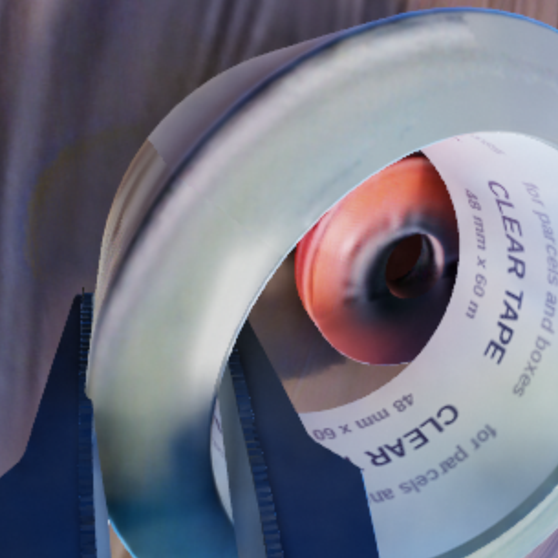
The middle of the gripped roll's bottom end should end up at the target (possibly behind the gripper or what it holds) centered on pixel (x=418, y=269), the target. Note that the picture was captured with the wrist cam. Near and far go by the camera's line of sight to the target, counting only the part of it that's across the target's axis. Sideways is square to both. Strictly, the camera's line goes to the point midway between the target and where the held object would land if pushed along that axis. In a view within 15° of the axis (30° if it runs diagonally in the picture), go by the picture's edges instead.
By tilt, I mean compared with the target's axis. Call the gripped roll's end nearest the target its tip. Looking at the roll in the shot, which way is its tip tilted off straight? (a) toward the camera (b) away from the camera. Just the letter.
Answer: b

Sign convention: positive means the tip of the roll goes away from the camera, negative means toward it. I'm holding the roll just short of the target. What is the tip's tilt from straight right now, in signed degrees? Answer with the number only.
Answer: 4

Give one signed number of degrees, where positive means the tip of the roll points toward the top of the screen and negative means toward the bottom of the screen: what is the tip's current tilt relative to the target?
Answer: -4

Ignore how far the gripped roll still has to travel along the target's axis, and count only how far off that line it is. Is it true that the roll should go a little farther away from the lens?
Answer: Yes
